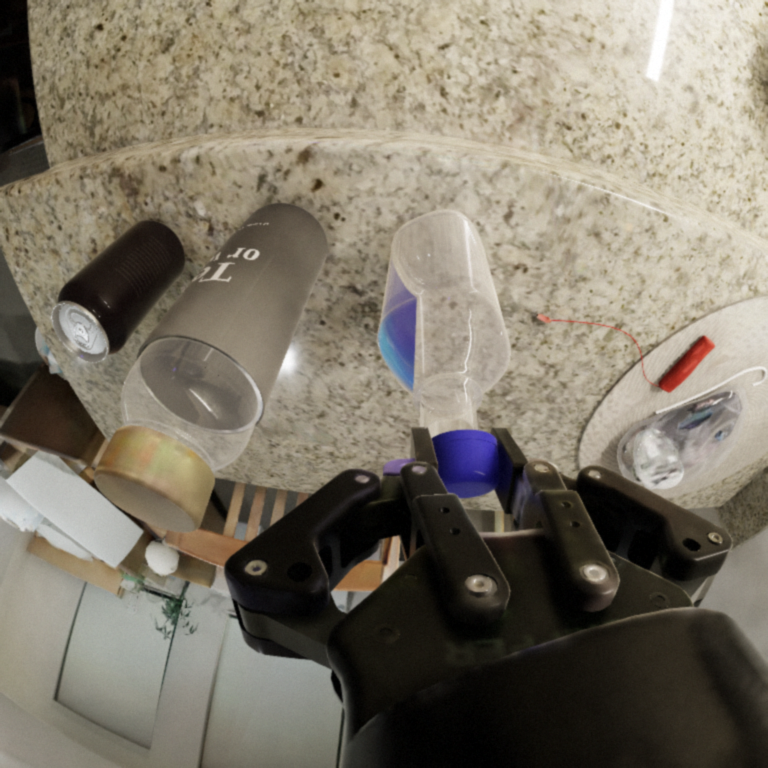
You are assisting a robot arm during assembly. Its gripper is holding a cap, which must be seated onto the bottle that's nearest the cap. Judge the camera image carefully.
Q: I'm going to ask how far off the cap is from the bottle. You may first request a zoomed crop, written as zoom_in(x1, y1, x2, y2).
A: zoom_in(400, 390, 540, 530)
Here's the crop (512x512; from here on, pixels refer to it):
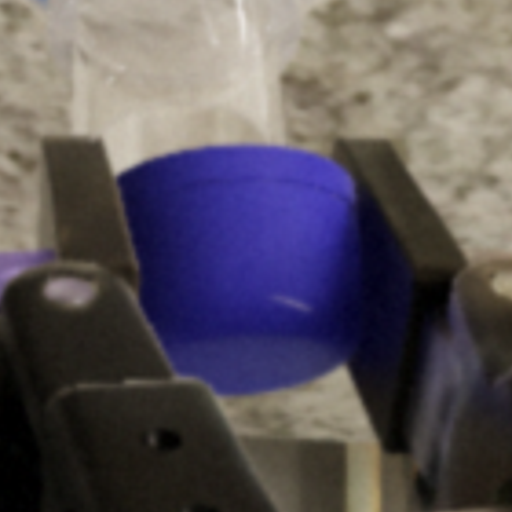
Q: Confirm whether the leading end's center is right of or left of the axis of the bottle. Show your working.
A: Leading end at [224, 200], bottle at [178, 165]
Gap along the axis ≈ 5.4 mm
Pushed straight on, it lands at [222, 163]
Its miss has a component of 43.6 px right
Scale that way ≈ 8.57 px/mm
Offset = 43.6 / 8.57 = 5.1 mm
Answer: Right
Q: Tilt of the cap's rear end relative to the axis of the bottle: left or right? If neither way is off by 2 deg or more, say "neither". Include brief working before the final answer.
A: Leading end at [224, 200]
10 mm back along its center line: [229, 282]
If it were straight, that would be at [227, 274]
The difference has a component of 1.7 px right
At about 9.04 px/mm, that's 1.7 / 9.04 = 0.2 mm
Its rear end leans asin(0.2 / 10) = 1° that way, so its leading end points left
Answer: neither
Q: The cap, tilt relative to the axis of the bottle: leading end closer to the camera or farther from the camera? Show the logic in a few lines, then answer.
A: Leading end at [224, 200]
10 mm back along its center line: [229, 282]
If it were straight, that would be at [227, 274]
The difference has a component of 9.9 px farther from the camera
At about 4.83 px/mm, that's 9.9 / 4.83 = 2.0 mm
Its rear end leans asin(2.0 / 10) = 12° that way, so its leading end points closer to the camera
Answer: Closer
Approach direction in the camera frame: [0.08, -0.71, 0.70]
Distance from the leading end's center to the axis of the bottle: 5.1 mm
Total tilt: 12 deg
